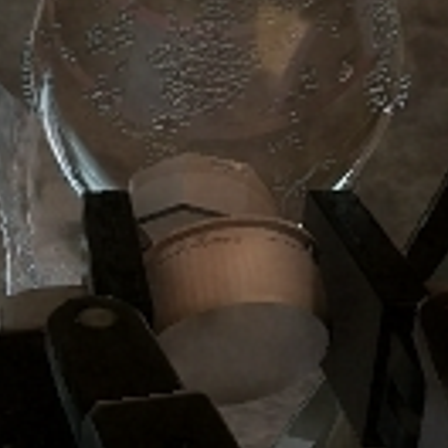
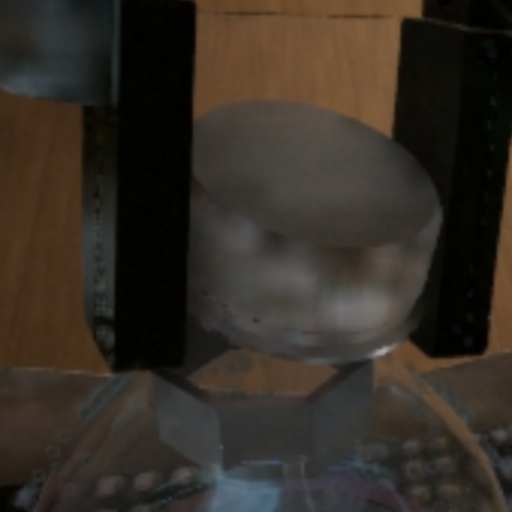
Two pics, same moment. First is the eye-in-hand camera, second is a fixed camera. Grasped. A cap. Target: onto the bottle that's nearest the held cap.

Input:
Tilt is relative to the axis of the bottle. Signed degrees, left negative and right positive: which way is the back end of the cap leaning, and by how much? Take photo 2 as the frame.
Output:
+15°

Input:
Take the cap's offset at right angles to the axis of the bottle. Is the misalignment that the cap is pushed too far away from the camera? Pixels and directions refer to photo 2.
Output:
Yes

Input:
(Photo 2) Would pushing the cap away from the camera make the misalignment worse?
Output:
Yes

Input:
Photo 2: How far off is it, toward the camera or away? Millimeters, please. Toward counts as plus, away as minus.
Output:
-3.8 mm

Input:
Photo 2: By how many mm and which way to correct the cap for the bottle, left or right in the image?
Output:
3.6 mm left

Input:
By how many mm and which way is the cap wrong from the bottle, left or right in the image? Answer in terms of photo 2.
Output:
3.6 mm right

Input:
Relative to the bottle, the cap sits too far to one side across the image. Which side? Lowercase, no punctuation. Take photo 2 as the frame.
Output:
right
